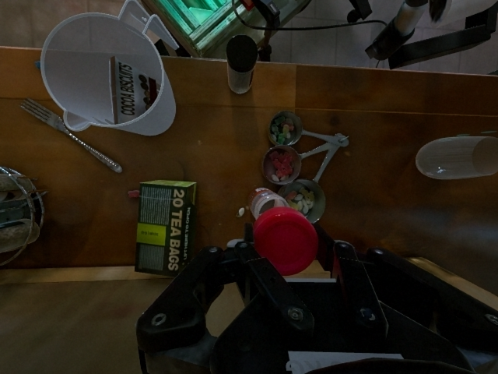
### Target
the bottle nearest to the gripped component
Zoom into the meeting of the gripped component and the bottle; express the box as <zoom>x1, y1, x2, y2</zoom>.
<zoom>210, 170, 350, 310</zoom>
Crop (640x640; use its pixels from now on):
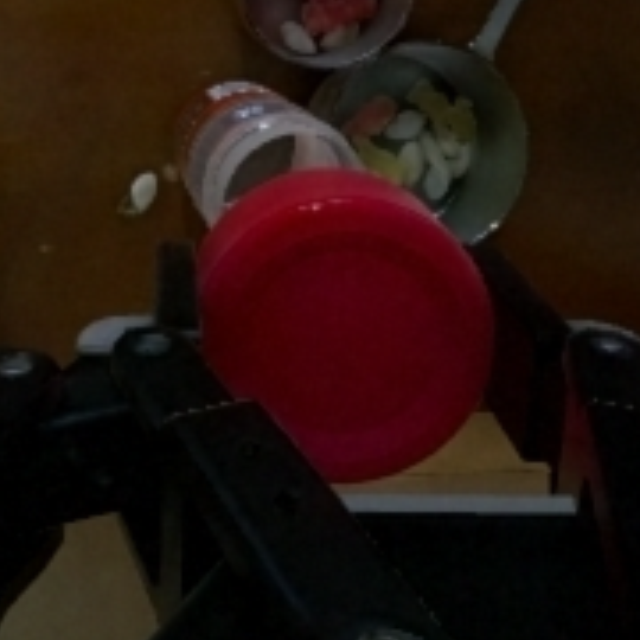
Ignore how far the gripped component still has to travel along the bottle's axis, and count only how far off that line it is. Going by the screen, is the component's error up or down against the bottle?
The error is up on the screen.
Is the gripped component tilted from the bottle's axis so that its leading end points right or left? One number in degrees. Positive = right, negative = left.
+4.9
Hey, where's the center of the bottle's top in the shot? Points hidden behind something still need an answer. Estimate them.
(286, 196)
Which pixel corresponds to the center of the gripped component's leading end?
(325, 301)
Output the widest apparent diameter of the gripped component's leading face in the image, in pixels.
275 px
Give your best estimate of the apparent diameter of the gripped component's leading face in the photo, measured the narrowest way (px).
259 px
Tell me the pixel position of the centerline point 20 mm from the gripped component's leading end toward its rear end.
(345, 348)
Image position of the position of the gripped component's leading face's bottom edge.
(321, 429)
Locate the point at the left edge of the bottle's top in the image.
(207, 198)
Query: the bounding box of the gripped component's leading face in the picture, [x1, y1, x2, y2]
[188, 168, 462, 428]
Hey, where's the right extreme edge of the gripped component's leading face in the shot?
(462, 301)
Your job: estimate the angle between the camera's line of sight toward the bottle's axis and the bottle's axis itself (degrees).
17.7°
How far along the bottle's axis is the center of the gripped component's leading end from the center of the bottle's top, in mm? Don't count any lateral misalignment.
Unclear at this size: probably 80 to 107 mm. A closer look would settle it.
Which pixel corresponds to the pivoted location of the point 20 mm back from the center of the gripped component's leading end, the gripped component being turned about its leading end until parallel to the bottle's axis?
(355, 342)
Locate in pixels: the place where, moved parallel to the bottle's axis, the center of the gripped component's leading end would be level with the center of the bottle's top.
(242, 190)
